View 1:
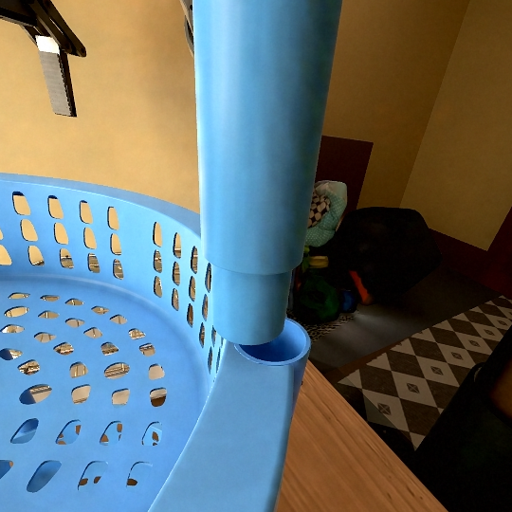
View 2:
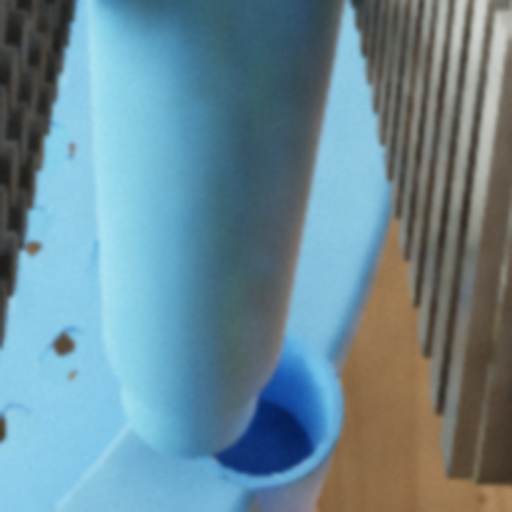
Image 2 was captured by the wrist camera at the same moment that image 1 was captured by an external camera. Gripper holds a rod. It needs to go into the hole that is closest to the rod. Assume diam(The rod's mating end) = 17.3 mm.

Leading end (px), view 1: (248, 324)
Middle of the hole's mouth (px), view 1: (271, 336)
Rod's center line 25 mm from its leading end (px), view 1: (255, 222)
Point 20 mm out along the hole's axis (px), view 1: (280, 274)
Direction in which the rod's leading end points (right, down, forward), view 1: [-0.11, 0.86, 0.50]
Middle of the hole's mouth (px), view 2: (259, 400)
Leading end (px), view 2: (189, 393)
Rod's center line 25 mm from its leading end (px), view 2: (195, 306)
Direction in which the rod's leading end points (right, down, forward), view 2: [-0.03, 0.65, 0.76]
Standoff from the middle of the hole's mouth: 9.4 mm
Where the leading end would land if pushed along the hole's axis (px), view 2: (188, 417)
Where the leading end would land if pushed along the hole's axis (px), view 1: (246, 352)

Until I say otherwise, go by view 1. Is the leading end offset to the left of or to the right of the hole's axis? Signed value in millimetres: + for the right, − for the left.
-6.3

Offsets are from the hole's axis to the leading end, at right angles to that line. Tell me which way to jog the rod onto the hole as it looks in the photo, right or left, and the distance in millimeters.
Right, 6.3 millimeters

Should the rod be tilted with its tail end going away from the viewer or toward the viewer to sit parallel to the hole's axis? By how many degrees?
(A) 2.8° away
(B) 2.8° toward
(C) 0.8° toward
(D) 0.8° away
B

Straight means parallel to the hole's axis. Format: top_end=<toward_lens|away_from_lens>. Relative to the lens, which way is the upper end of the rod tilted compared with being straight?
top_end=away_from_lens

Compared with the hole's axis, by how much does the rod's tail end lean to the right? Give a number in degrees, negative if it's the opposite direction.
-1.0

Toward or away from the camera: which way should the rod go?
Away from the camera

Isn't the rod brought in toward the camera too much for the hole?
Yes

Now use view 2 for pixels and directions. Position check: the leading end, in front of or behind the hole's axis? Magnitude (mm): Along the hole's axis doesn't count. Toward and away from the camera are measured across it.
3.3 mm in front

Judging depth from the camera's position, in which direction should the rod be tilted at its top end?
Toward the camera's position

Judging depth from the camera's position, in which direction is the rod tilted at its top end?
Away from the camera's position
